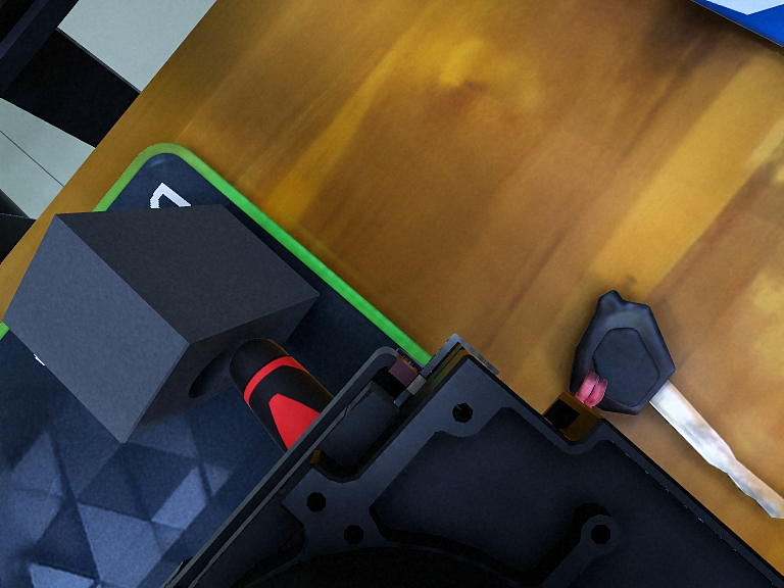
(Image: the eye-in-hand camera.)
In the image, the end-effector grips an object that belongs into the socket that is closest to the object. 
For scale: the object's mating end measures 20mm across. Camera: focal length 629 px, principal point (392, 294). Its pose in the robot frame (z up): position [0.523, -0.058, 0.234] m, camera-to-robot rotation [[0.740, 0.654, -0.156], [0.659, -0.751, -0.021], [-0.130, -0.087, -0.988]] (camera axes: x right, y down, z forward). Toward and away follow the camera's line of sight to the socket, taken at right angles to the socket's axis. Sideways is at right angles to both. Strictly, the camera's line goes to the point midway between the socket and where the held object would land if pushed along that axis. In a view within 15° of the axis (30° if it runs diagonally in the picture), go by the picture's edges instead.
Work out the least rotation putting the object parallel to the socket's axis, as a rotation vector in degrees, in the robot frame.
[0, 14, 1]
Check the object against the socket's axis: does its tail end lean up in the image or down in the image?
Down
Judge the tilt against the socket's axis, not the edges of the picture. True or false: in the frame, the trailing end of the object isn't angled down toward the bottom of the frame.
False
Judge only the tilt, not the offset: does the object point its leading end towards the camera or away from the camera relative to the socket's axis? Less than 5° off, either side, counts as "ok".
Away
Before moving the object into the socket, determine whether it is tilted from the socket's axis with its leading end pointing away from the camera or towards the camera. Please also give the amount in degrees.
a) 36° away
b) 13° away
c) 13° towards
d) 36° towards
b
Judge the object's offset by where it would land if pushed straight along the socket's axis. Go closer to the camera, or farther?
Farther.
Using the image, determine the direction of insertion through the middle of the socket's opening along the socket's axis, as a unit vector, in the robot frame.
[-1.00, 0.00, 0.00]
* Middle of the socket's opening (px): (219, 368)
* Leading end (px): (244, 350)
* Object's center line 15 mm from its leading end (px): (274, 385)
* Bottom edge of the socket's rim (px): (190, 397)
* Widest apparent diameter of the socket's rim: 82 px
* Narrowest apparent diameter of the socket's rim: 21 px
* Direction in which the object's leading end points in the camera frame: [-0.67, -0.63, 0.39]
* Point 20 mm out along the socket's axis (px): (266, 413)
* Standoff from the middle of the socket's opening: 3.1 mm
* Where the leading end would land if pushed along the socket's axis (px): (237, 343)
